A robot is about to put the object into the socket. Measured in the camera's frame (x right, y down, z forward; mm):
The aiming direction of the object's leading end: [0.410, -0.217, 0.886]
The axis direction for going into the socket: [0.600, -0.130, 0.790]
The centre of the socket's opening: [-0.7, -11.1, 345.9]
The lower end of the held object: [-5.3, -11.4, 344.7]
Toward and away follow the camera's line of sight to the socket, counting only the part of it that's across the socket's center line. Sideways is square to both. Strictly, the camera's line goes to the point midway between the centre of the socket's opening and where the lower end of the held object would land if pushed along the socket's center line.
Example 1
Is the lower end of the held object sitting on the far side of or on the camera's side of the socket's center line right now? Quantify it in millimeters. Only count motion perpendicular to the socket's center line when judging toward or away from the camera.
3 mm to the far side

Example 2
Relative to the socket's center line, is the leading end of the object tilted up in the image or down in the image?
Up

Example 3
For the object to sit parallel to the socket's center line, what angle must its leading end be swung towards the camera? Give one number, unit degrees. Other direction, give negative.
11

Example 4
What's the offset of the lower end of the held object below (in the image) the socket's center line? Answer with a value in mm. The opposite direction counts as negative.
-1
